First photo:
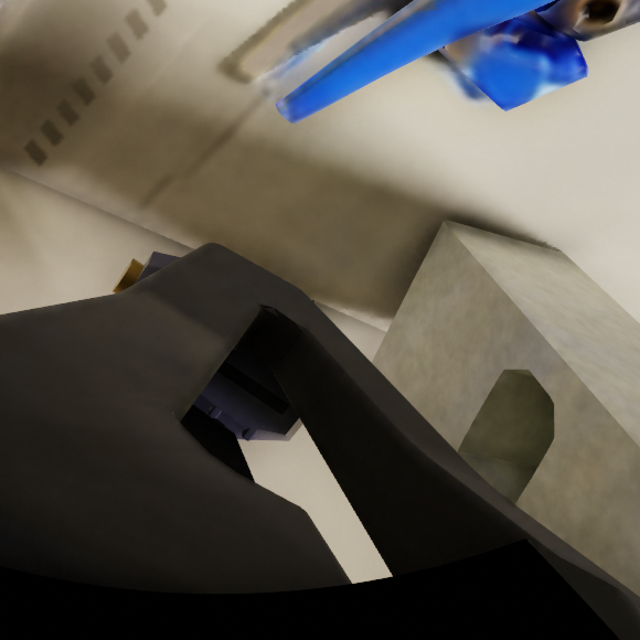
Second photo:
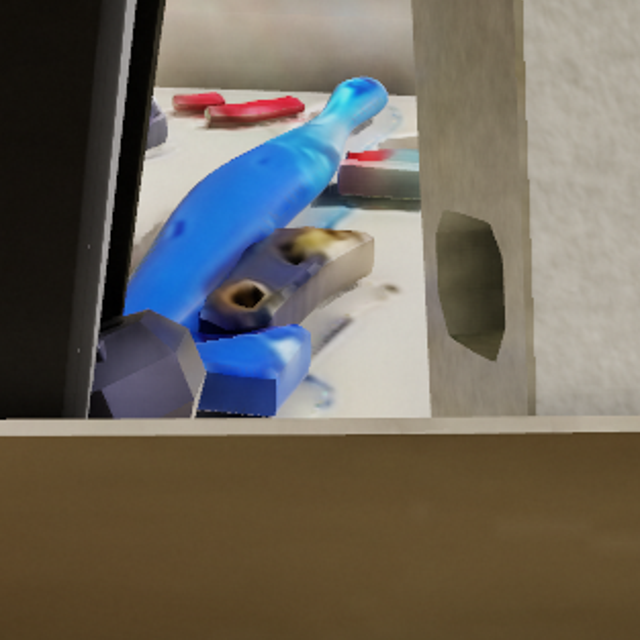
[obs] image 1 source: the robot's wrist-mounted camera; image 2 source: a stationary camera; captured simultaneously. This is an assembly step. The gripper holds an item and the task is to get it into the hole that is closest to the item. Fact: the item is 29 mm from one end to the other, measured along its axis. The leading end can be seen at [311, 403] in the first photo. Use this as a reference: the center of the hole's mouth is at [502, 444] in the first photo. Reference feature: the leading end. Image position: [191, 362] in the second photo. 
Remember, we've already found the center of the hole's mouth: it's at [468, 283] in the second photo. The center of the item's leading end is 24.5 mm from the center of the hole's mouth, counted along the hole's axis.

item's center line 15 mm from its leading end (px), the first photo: [212, 335]
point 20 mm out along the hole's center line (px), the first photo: [364, 415]
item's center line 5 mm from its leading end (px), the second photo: [133, 384]
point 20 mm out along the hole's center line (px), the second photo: [238, 302]
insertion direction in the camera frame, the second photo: [0.95, -0.09, 0.28]
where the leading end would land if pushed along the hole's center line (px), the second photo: [480, 334]
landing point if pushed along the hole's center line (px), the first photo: [476, 437]

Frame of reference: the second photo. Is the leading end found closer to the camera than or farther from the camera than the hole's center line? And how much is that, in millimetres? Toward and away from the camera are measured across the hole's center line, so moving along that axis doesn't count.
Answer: 2 mm closer

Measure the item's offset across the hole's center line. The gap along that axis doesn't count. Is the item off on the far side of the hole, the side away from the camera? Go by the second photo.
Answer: No

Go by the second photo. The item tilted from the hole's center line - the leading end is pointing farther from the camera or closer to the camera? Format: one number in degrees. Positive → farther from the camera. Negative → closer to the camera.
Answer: -16

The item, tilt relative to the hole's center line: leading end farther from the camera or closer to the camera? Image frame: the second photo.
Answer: closer

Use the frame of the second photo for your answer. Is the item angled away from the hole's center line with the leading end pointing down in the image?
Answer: no

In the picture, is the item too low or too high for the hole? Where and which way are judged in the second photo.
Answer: It's too low in the picture.

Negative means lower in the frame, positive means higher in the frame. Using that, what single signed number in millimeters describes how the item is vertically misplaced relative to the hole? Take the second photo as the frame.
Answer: -5 mm

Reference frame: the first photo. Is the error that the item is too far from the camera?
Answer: Yes

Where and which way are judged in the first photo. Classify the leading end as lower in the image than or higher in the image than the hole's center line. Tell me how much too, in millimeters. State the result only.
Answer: 0 mm

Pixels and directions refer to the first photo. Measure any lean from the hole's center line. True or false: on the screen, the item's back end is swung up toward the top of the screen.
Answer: True
